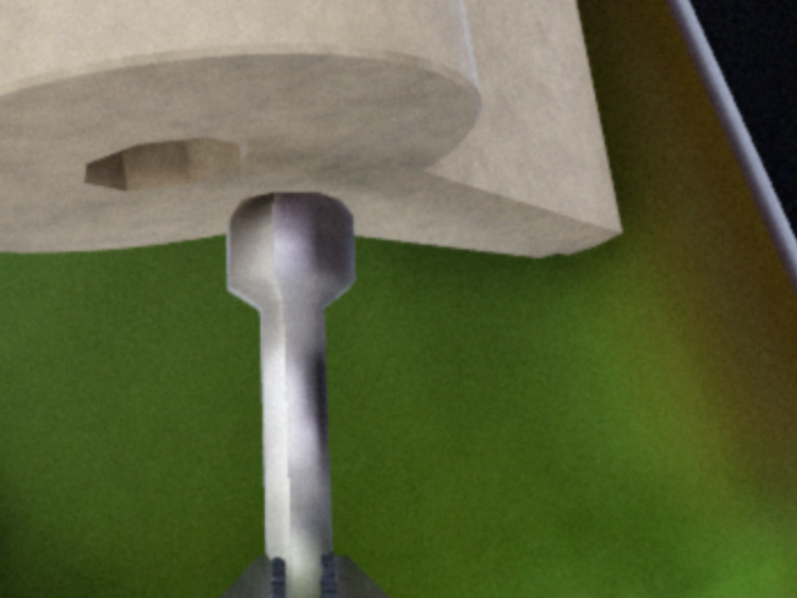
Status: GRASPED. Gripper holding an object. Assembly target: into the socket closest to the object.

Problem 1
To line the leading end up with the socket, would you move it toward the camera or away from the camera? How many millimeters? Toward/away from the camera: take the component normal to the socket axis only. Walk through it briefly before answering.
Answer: Leading end at [288, 204], socket at [165, 165]
Gap along the axis ≈ 5.6 mm
Pushed straight in, it lands at [279, 142]
Its miss has a component of 6.2 px toward the camera
Scale that way ≈ 3.27 px/mm
Offset = 6.2 / 3.27 = 1.9 mm
Answer: away, 1.9 mm
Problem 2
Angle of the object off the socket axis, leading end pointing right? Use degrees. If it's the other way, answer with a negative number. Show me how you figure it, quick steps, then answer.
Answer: Leading end at [288, 204]
30 mm back along its center line: [299, 560]
If it were straight, that would be at [343, 556]
The difference has a component of 44.1 px left
At about 12.26 px/mm, that's 44.1 / 12.26 = 3.6 mm
Its back end leans asin(3.6 / 30) = 7° that way, so its leading end points right
Answer: 7
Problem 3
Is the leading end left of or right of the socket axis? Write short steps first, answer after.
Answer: Leading end at [288, 204], socket at [165, 165]
Gap along the axis ≈ 5.6 mm
Pushed straight in, it lands at [279, 142]
Its miss has a component of 115.3 px right
Scale that way ≈ 11.59 px/mm
Offset = 115.3 / 11.59 = 9.9 mm
Answer: right
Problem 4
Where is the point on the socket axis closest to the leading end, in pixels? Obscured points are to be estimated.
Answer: [174, 227]
